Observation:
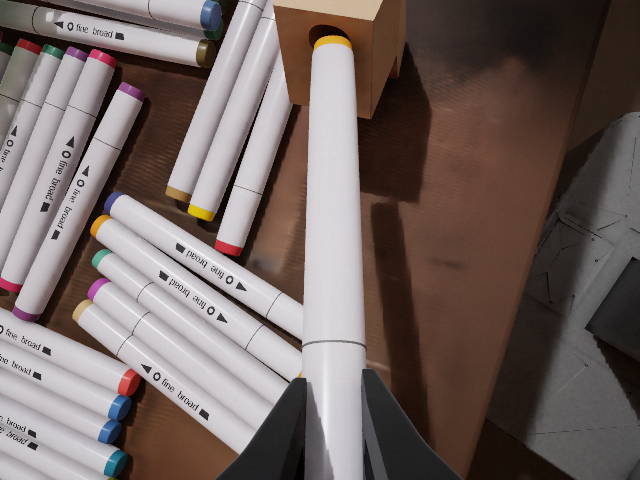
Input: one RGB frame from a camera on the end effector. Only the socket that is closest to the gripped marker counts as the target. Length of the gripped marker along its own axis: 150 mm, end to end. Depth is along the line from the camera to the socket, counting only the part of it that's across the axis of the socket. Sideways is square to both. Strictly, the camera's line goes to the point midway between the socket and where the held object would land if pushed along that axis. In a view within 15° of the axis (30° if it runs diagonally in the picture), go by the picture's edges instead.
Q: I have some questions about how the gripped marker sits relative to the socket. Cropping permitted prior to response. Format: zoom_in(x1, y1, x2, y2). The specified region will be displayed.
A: zoom_in(190, 0, 400, 210)
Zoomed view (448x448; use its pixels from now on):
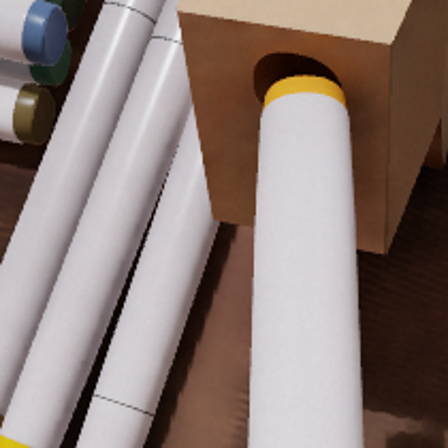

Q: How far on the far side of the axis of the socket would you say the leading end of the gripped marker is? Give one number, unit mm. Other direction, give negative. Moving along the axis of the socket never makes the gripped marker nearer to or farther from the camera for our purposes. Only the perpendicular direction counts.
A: -1

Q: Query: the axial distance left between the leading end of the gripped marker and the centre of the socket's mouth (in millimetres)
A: 3 mm

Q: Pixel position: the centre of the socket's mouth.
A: (297,90)

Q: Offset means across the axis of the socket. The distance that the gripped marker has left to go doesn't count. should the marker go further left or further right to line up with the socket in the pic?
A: further left

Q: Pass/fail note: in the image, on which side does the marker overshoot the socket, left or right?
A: Right

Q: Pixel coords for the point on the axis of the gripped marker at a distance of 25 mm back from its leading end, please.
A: (304,206)

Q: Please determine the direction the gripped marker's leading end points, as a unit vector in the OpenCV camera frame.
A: [0.01, -0.87, 0.49]

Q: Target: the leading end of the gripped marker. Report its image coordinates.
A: (304,103)

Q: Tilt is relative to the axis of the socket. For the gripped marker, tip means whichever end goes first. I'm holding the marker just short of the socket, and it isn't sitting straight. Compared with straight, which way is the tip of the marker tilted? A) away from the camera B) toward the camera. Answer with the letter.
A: A

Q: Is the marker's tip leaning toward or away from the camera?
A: It's leaning away from the camera.

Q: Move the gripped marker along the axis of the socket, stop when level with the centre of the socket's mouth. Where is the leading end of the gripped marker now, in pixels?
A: (309,93)

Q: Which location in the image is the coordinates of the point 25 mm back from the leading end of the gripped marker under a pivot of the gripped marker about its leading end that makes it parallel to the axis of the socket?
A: (256,203)

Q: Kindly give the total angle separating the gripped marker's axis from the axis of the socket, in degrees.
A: 19 degrees
